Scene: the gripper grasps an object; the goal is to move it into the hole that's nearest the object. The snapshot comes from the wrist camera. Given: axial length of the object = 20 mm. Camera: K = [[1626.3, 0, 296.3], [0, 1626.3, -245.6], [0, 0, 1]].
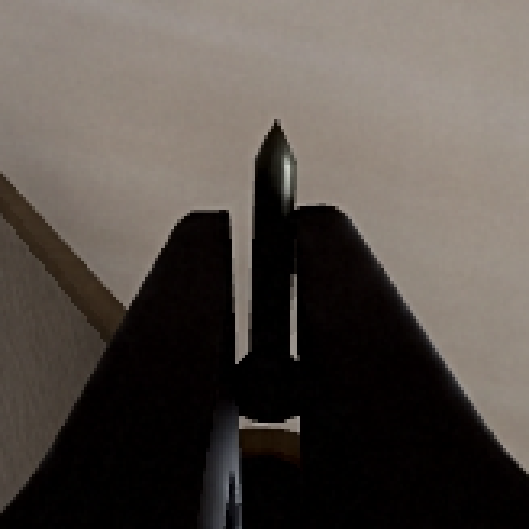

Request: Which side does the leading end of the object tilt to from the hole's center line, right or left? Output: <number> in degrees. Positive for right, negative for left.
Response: 0
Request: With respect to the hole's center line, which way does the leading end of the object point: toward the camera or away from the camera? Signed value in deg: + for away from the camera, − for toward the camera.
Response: -1
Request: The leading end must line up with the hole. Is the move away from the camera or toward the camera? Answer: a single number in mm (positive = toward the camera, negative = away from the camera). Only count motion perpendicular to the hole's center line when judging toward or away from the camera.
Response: 1.9
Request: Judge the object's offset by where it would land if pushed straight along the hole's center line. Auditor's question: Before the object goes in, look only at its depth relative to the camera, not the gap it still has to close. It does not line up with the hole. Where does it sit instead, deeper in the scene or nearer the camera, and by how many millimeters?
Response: Deeper in the scene, 1.9 mm
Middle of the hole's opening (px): (260, 488)
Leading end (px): (268, 395)
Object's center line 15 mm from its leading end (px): (274, 190)
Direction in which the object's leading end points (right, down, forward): [-0.03, 0.97, 0.23]
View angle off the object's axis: 55°
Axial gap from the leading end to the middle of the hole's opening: 5.8 mm
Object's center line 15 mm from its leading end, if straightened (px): (272, 193)
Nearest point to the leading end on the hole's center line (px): (262, 413)
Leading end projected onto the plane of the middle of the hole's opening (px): (266, 469)
